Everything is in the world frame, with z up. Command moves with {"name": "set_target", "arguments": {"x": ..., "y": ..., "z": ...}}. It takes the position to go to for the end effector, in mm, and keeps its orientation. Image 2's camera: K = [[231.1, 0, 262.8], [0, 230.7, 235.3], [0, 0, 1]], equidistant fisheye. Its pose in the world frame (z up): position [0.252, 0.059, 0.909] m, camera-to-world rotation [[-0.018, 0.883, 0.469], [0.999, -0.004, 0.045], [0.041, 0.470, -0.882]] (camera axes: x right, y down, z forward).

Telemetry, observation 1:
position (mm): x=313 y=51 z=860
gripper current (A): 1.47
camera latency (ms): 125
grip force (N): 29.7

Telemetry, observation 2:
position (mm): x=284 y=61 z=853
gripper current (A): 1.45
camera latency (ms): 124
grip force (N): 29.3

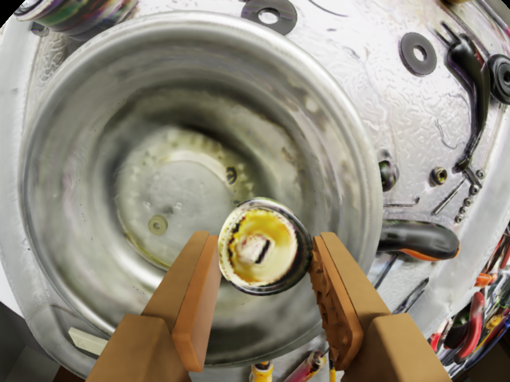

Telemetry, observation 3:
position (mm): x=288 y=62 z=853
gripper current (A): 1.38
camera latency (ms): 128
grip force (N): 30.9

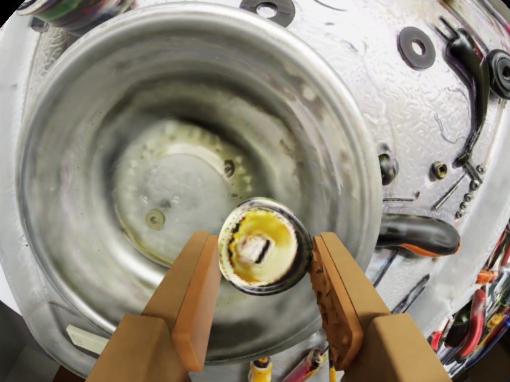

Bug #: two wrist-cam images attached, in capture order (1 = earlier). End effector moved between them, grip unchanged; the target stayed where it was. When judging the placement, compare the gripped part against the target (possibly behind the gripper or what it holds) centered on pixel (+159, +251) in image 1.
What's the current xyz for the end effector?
x=288 y=62 z=853
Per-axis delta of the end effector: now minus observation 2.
x=4 y=1 z=0
